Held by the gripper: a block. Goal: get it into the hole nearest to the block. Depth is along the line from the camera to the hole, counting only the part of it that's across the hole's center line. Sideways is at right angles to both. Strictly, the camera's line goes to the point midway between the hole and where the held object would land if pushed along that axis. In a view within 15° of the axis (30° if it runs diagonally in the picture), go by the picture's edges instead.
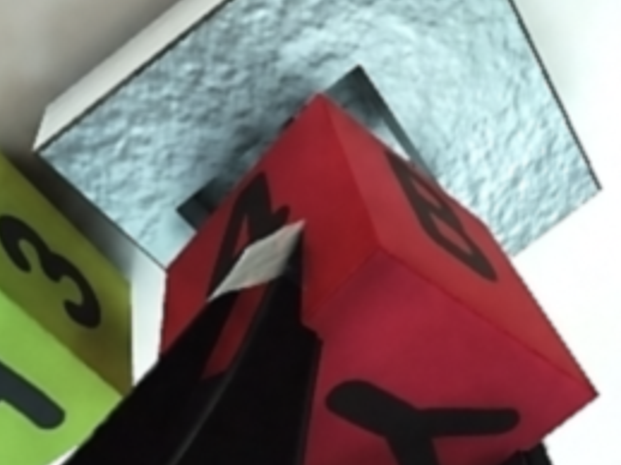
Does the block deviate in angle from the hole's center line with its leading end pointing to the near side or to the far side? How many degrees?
2° to the near side

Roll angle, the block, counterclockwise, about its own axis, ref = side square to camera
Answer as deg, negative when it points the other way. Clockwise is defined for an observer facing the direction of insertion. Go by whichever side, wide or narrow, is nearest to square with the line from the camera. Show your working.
Across its leading end, its midline runs from x=258, y=317 to x=409, y=162
Square to the camera, that would run from x=219, y=275 to x=439, y=212
So it's rolled about 35° counterclockwise
Answer: 35

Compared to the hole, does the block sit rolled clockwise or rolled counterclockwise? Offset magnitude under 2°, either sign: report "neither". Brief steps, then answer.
Across its leading end, its midline runs from x=258, y=317 to x=409, y=162
Matched to the hole, that would run from x=238, y=302 to x=427, y=181
So it's rolled about 15° counterclockwise
Answer: counterclockwise

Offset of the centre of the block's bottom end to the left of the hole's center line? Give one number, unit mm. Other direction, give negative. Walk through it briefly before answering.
Leading end at x=329, y=243, hole at x=330, y=216
Gap along the axis ≈ 11.9 mm
Pushed straight in, it lands at x=315, y=219
Its miss has a component of 14.9 px left
Scale that way ≈ 4.29 px/mm
Offset = 14.9 / 4.29 = 3.5 mm
Answer: 3.5

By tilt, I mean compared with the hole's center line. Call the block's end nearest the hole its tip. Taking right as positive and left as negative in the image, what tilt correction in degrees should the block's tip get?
-8°

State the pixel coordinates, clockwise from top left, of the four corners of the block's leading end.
x=318, y=90, x=485, y=222, x=338, y=359, x=164, y=266

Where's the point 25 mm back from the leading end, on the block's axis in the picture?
x=351, y=320

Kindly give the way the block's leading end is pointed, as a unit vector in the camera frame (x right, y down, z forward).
[-0.18, -0.53, 0.83]

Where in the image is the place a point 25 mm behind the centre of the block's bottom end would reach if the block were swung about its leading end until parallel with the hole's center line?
x=367, y=308

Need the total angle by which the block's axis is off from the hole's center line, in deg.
9
